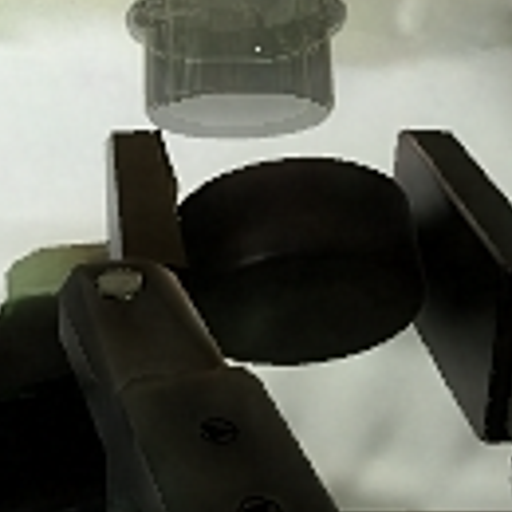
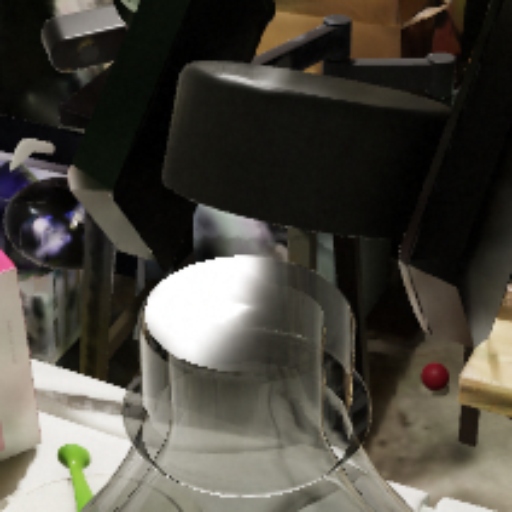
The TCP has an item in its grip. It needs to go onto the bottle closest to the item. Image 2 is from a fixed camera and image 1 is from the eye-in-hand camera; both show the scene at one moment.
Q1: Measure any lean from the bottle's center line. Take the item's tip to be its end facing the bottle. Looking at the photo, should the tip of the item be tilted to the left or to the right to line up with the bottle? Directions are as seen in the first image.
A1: To the right.

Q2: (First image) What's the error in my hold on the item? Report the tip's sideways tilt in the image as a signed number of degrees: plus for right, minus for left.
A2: -5°

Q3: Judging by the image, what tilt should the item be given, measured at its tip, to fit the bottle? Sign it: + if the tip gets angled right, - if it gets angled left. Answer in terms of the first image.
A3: 5°

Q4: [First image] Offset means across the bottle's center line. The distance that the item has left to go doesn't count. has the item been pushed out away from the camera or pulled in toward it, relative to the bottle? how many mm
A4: pulled in toward the camera, 0.9 mm

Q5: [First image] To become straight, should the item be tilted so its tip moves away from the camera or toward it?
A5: It should be tilted so its tip moves toward the camera.

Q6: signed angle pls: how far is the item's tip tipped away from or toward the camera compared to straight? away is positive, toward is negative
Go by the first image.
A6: +20°

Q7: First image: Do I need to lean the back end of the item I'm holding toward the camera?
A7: No.

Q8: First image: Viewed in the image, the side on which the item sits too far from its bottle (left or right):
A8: Right

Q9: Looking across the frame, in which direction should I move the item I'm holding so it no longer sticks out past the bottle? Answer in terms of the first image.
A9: To the left.
